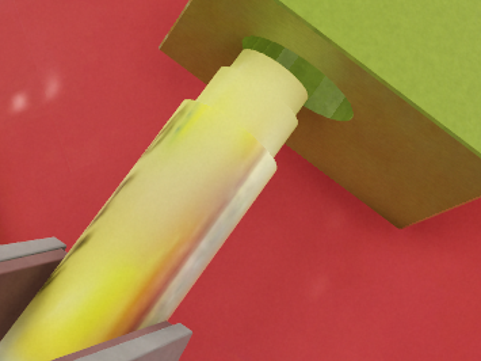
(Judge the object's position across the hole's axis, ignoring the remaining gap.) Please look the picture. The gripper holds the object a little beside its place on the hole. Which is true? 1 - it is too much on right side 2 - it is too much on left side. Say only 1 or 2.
2
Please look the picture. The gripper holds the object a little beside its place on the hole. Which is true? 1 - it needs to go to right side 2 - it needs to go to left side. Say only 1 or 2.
1
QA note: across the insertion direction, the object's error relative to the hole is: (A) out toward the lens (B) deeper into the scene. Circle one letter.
B
